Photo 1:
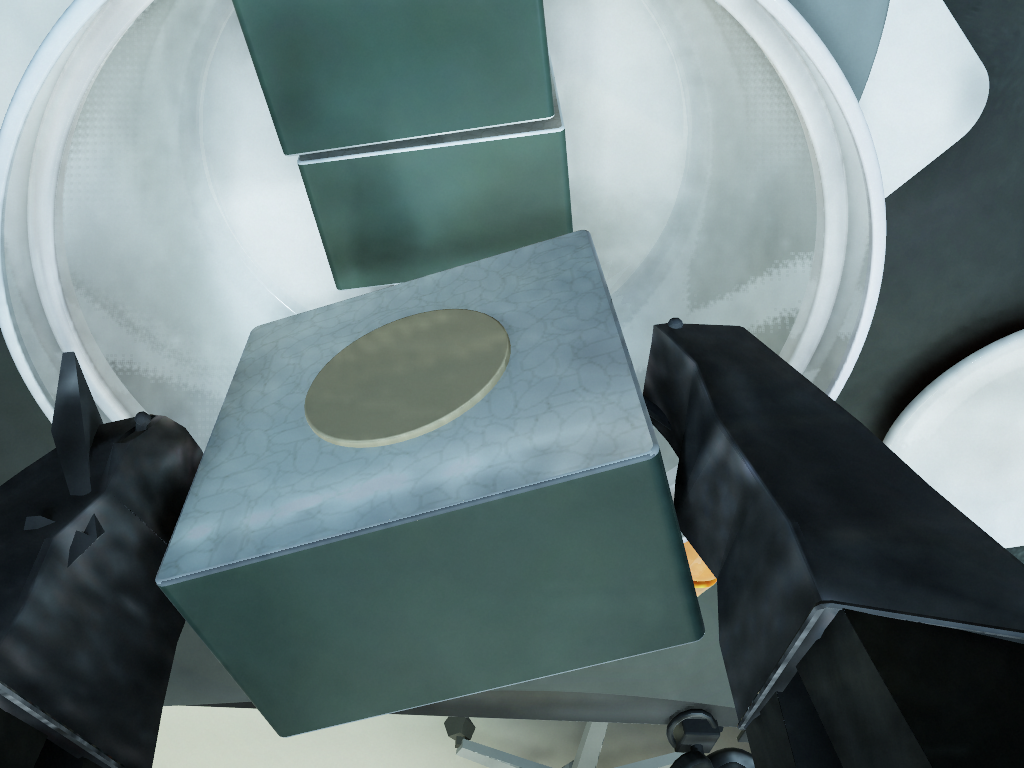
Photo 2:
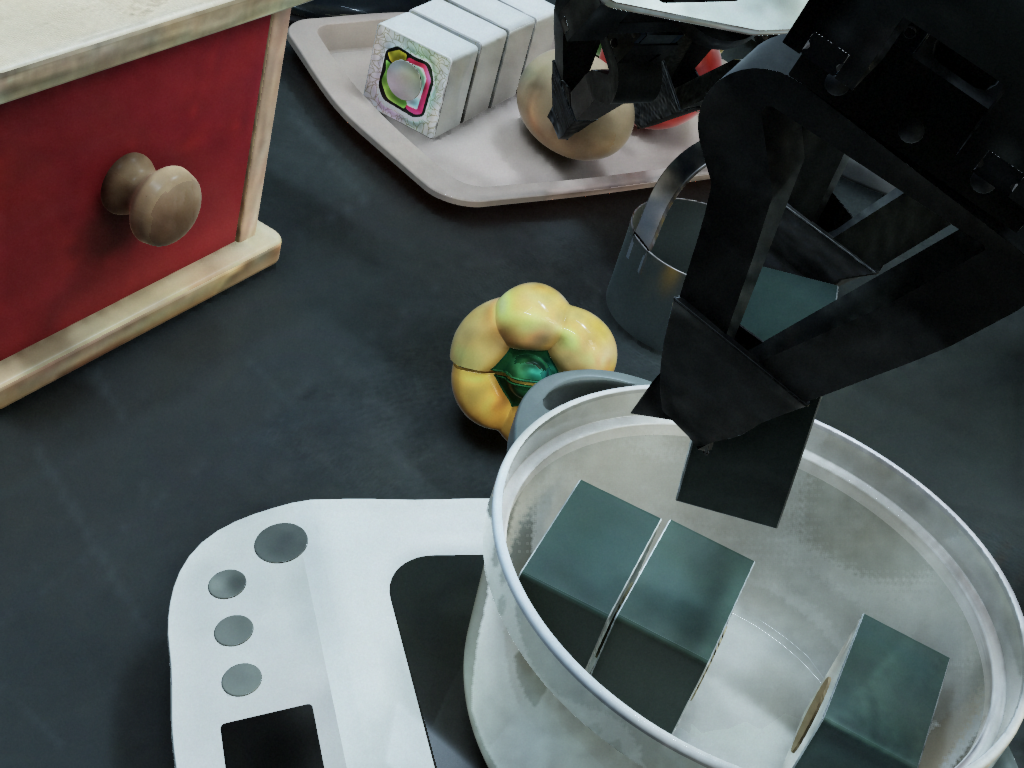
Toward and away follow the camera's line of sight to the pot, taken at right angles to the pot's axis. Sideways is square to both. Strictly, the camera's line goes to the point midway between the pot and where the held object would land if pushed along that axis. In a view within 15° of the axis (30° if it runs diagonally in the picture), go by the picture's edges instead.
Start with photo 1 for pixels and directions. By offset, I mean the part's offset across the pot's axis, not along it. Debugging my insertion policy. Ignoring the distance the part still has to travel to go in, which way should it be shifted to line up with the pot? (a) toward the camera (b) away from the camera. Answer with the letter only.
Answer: b
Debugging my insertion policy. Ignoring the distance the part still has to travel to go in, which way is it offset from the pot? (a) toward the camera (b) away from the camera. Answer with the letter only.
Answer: a
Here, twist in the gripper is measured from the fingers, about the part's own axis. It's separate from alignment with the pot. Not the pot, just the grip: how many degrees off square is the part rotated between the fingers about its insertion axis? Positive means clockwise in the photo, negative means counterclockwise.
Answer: -12.7°
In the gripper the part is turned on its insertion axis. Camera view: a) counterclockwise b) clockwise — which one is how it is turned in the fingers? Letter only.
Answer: a
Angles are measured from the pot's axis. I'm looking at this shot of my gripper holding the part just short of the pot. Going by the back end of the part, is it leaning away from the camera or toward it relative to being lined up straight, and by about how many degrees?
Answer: Toward the camera, 6.1°
